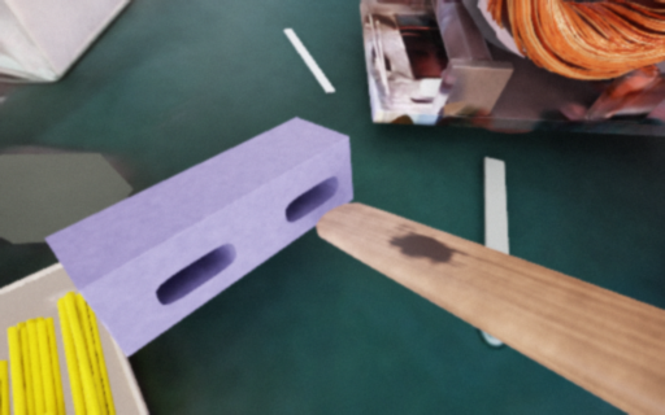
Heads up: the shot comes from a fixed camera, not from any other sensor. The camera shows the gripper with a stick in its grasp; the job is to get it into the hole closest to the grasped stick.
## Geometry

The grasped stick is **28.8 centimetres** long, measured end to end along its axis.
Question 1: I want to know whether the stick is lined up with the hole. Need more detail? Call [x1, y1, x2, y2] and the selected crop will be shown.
[290, 90, 560, 360]
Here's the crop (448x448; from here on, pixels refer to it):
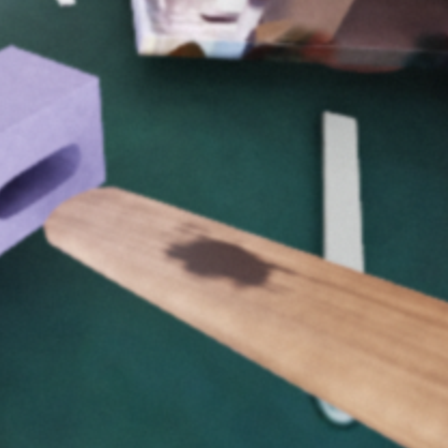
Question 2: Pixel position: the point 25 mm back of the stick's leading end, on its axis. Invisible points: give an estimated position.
(150,244)
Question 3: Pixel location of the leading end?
(64,205)
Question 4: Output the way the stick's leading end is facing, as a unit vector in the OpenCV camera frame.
[-0.70, -0.30, 0.65]
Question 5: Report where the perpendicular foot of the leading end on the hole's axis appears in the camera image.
(60,192)
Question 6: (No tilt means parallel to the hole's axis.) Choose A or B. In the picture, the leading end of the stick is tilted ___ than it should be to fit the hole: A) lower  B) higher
A
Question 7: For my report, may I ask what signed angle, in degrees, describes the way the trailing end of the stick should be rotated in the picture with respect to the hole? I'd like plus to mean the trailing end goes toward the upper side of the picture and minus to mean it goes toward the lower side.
-3°
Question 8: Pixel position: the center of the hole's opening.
(39,180)
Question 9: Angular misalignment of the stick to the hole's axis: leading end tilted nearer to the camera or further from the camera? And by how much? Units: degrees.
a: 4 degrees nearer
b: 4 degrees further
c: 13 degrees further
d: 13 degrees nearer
b
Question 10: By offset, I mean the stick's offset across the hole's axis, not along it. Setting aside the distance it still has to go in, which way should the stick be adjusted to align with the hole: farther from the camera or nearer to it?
Nearer
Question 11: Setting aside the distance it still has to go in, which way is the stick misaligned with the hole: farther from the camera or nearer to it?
Farther
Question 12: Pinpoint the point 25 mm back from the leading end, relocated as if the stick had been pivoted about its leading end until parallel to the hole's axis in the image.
(151,253)
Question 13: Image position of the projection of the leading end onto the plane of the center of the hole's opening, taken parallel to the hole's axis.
(43,193)
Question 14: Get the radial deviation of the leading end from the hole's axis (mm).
4.2 mm
